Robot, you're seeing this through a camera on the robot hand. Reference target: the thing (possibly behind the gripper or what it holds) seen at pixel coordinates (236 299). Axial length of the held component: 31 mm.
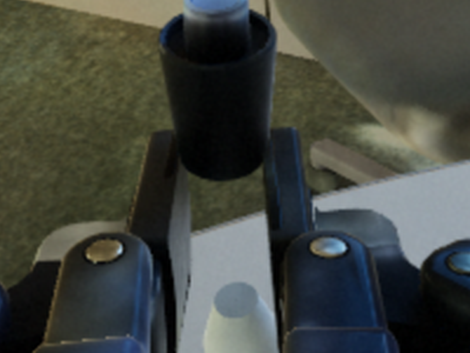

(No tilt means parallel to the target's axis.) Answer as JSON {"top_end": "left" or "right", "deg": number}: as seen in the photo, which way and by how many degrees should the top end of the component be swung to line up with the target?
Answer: {"top_end": "left", "deg": 4}
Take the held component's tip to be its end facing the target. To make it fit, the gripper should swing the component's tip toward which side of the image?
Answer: Right
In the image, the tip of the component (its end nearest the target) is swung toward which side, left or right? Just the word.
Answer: left
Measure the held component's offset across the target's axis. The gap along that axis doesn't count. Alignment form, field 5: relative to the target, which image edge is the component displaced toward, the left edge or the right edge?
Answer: Right edge
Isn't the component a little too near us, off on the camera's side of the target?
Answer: No
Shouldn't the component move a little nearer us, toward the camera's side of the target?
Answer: Yes
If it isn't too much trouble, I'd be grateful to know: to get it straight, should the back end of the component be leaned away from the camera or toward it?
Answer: Toward
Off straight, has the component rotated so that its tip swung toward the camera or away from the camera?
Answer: Toward the camera
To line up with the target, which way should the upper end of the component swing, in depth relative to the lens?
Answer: Toward the lens
